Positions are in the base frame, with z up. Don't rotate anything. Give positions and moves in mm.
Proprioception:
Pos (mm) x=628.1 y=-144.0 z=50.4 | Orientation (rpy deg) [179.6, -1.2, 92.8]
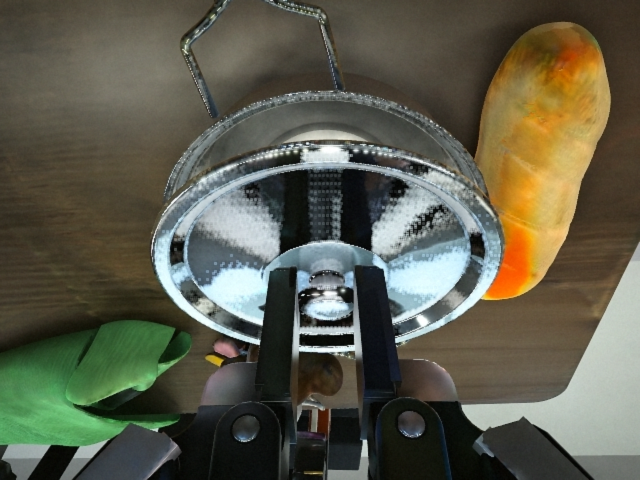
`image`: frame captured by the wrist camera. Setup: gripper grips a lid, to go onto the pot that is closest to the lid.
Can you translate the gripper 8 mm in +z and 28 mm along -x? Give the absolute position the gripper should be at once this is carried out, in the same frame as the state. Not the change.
x=600.1 y=-144.0 z=58.4
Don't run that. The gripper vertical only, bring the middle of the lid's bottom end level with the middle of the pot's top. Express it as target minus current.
x=0.0 y=0.0 z=-10.3
